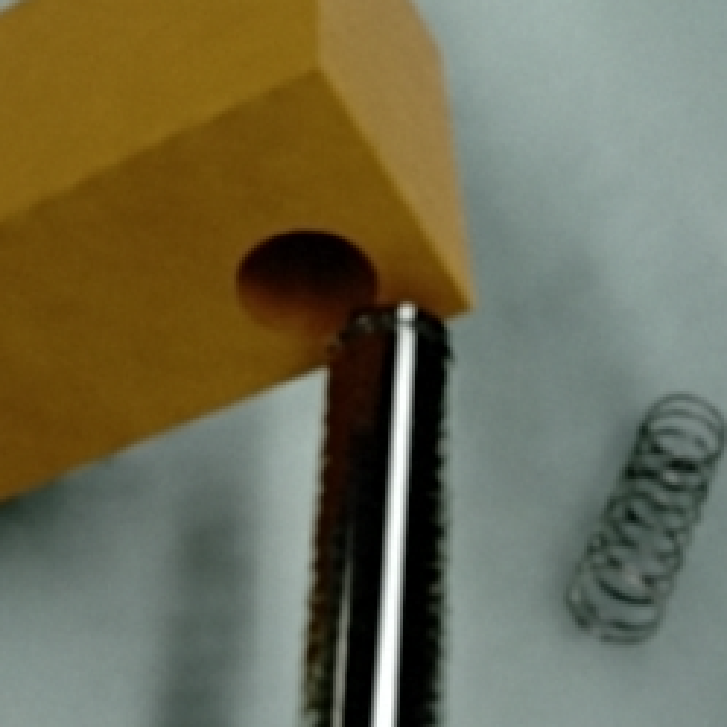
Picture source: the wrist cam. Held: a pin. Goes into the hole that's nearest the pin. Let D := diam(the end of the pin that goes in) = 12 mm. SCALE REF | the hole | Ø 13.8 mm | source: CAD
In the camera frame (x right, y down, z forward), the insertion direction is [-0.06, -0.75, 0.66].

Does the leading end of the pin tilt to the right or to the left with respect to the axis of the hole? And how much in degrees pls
right, 5°
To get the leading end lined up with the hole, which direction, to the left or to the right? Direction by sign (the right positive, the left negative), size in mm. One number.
-8.0
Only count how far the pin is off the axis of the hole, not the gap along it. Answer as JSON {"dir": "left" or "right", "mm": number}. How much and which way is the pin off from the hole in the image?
{"dir": "right", "mm": 8.0}
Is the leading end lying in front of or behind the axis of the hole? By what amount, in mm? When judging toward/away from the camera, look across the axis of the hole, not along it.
behind, 2.7 mm
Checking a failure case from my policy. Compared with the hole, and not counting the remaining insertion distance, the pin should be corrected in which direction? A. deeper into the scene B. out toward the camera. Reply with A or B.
B
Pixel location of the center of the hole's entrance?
[306, 286]
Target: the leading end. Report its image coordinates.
[392, 345]
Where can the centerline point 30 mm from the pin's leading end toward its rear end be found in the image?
[377, 609]
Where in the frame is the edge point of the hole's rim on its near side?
[303, 230]
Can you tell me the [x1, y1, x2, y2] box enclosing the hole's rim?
[234, 230, 377, 338]
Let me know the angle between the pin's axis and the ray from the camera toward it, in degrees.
45°
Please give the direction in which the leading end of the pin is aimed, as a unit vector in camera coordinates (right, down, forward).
[0.02, -0.76, 0.65]
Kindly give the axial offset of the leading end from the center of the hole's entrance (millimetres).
5.9 mm
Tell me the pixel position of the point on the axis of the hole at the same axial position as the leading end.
[306, 328]
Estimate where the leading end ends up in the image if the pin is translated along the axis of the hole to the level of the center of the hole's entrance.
[389, 304]
